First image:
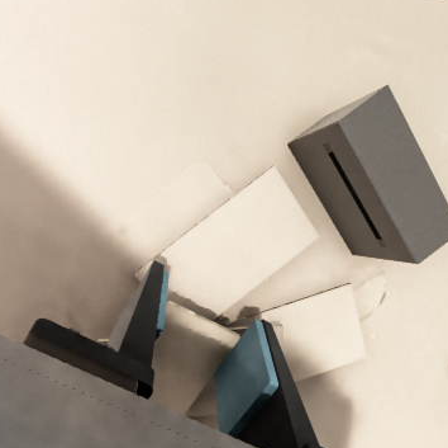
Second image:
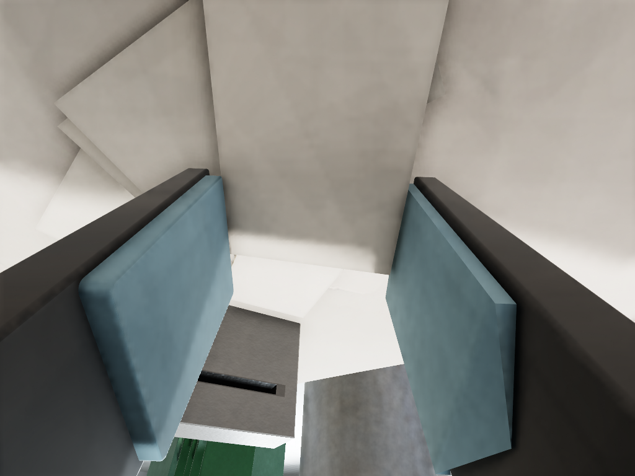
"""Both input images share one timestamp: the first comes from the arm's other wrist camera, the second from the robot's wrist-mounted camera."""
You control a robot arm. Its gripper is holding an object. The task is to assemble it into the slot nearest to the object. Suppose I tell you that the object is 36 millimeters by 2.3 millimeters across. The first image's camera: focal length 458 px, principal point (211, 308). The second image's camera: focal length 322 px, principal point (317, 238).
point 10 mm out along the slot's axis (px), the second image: (236, 371)
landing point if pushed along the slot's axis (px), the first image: (353, 202)
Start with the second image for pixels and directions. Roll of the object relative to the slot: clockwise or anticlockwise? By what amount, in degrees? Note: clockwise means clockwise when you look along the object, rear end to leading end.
clockwise, 11.9°
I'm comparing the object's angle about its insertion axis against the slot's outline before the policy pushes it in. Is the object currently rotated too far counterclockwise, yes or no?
No.
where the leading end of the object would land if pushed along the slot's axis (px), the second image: (224, 370)
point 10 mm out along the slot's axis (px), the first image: (334, 213)
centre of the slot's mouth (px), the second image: (228, 380)
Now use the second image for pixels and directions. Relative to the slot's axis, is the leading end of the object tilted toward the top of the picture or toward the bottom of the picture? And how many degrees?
down, 15.9°
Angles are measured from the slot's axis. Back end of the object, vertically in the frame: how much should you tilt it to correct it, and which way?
15.9°, down
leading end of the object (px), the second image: (308, 261)
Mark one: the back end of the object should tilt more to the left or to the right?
right
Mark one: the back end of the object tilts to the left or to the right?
left
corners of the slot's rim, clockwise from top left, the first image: (327, 153), (332, 151), (382, 239), (376, 239)
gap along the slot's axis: 71.3 mm
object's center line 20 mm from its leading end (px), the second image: (312, 176)
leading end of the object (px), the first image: (201, 317)
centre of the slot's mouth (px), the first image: (355, 197)
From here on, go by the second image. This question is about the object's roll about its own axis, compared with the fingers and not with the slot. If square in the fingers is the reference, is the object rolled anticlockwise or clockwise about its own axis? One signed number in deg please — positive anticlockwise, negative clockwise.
-7.4
